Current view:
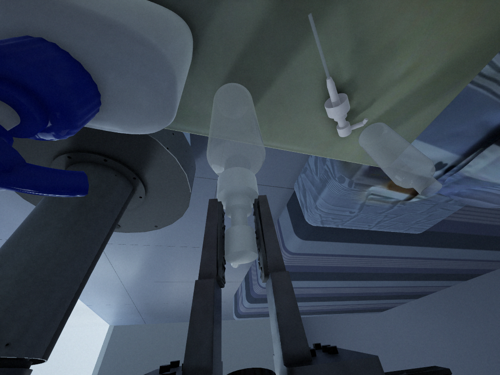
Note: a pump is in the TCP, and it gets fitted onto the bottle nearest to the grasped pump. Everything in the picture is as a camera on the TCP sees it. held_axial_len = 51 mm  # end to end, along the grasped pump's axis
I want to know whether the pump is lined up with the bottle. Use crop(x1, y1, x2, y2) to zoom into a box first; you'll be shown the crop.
crop(150, 100, 350, 300)
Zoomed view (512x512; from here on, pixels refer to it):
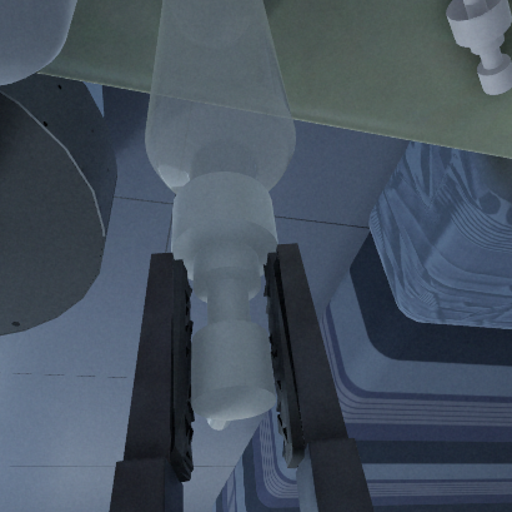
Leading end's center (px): (222, 207)
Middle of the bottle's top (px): (223, 171)
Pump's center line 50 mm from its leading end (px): (231, 405)
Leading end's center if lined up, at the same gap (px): (225, 216)

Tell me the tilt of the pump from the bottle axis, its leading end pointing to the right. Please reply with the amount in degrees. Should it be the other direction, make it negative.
0

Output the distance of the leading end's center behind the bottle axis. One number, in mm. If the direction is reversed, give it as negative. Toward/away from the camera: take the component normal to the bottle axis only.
-3.3

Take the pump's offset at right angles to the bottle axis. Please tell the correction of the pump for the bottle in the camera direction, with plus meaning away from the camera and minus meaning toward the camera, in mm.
+3.3 mm

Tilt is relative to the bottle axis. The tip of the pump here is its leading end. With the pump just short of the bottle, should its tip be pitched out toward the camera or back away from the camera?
Back away from the camera

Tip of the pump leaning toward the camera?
Yes

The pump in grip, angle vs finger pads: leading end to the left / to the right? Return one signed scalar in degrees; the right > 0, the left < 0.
1
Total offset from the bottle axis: 3.3 mm
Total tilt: 5°
